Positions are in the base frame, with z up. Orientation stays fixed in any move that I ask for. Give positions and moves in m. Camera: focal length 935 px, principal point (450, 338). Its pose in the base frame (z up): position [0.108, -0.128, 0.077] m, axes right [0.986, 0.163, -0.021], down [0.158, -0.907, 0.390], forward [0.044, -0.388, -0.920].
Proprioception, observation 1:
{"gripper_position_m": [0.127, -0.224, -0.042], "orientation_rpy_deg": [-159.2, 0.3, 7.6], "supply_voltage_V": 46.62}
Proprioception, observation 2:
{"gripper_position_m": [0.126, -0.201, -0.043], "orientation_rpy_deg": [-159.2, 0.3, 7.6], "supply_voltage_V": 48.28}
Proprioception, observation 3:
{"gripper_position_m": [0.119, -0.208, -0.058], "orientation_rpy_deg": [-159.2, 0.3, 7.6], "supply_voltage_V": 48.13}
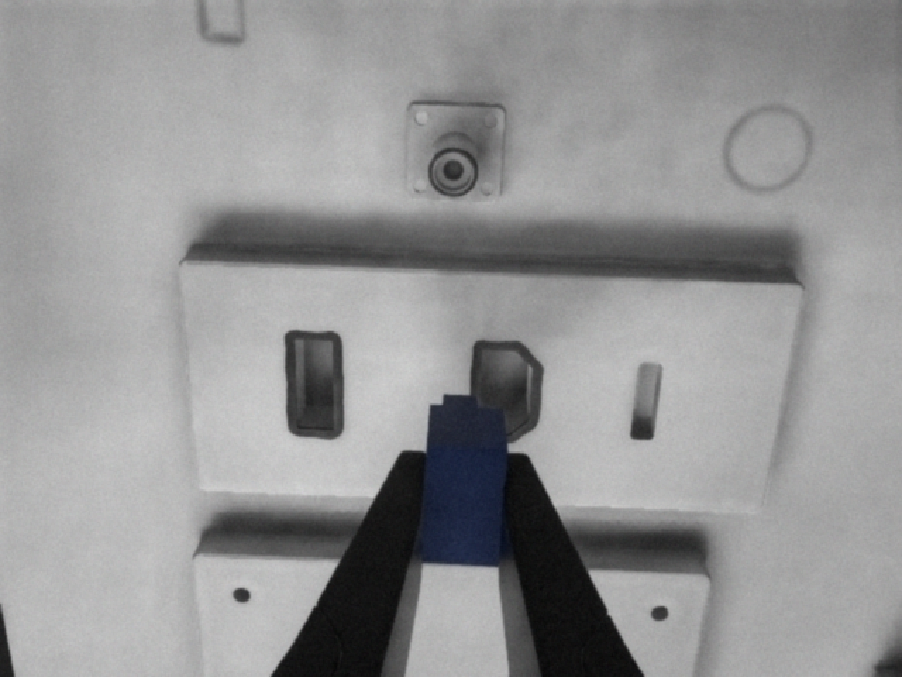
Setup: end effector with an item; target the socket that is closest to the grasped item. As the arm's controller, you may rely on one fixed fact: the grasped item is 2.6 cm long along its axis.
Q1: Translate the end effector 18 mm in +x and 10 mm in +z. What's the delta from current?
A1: [0.018, 0.000, 0.010]
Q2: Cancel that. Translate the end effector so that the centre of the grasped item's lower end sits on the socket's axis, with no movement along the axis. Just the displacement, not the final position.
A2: [0.008, 0.003, 0.000]
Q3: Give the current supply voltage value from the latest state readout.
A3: 48.13 V
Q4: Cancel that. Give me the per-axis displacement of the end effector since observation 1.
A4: [-0.008, 0.016, -0.016]
